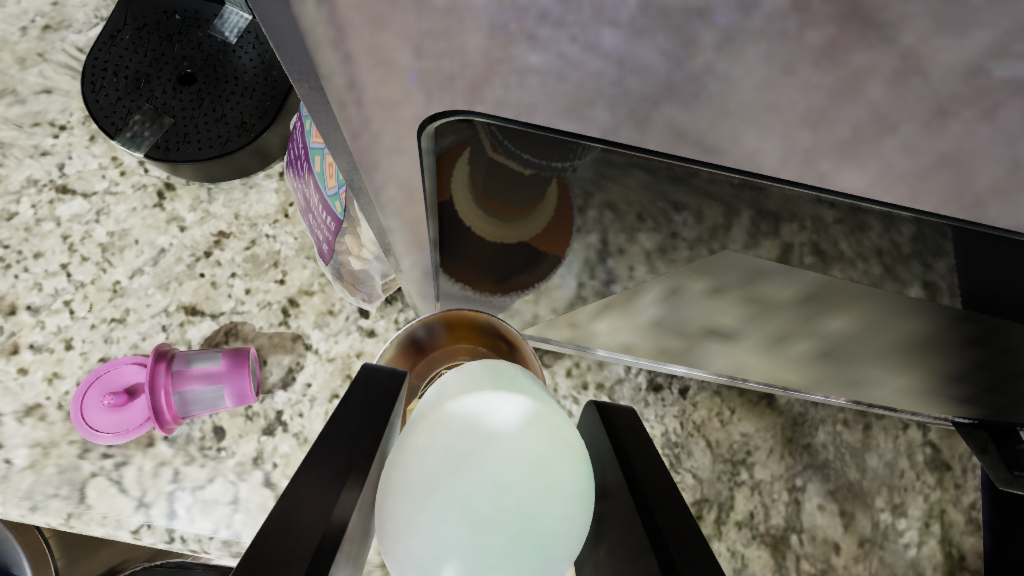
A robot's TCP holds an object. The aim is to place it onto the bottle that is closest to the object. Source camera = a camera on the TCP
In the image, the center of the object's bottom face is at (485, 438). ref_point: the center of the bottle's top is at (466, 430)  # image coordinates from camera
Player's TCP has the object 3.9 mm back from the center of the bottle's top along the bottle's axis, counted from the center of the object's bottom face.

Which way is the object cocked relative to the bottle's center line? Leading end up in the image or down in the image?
up
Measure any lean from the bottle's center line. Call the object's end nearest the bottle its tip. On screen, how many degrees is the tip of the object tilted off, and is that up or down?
7°, up
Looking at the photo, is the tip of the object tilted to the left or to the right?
To the right.
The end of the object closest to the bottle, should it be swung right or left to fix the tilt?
It should be swung left.
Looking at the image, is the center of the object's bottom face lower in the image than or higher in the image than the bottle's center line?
lower
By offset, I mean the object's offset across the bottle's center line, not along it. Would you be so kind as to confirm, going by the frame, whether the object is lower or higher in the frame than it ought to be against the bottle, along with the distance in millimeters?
Lower, 0.9 mm
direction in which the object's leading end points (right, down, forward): [-0.13, 0.06, 0.99]
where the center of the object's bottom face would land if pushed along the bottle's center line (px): (483, 434)
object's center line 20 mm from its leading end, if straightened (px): (499, 463)
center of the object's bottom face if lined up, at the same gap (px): (467, 434)
